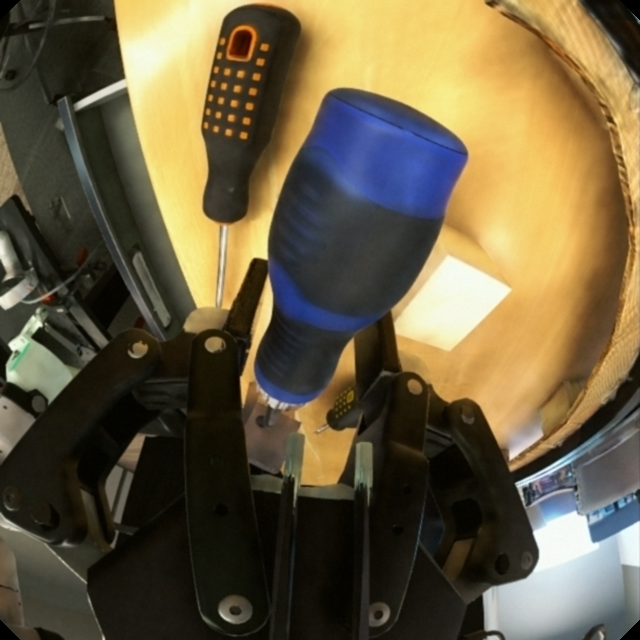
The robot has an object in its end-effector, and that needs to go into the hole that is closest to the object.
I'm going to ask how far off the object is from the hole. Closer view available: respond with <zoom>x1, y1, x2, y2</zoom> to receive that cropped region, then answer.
<zoom>200, 380, 300, 480</zoom>
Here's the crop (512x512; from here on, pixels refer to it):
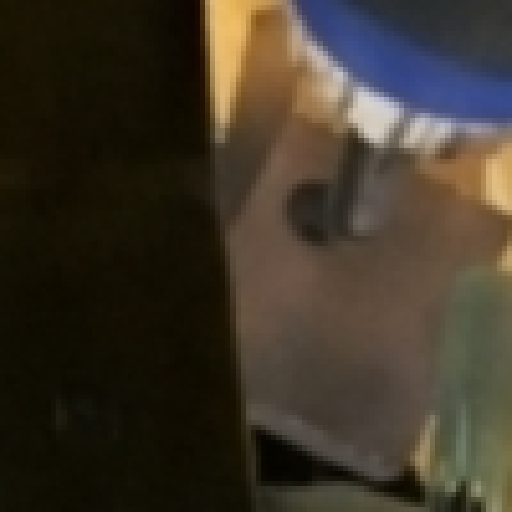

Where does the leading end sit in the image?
(356, 213)

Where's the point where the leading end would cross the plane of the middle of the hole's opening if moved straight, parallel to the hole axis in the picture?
(345, 239)

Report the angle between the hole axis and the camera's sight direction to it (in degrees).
12

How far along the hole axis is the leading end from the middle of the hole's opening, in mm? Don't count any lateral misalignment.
Unclear from nearly end-on: probably 3 to 26 mm. A look from the side would help.

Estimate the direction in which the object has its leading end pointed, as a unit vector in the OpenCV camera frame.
[-0.28, 0.60, 0.75]

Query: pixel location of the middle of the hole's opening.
(317, 212)

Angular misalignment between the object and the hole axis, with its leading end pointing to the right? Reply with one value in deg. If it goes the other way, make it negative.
-3

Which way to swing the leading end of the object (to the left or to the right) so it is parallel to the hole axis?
right

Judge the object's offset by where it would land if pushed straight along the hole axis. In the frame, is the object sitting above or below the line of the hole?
Below

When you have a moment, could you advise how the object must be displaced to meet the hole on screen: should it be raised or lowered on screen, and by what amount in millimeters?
Raised, 3 mm

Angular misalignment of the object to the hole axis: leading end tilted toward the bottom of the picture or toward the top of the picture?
down

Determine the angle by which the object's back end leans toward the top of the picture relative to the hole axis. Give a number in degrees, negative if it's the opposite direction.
7

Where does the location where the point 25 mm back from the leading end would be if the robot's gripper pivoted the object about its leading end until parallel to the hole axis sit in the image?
(374, 170)

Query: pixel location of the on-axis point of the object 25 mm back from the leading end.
(386, 146)

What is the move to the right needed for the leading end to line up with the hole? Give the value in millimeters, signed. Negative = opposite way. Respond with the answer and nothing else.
-4

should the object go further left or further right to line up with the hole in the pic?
further left

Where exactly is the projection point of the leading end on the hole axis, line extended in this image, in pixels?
(325, 184)

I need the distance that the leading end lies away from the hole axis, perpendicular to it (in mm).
5
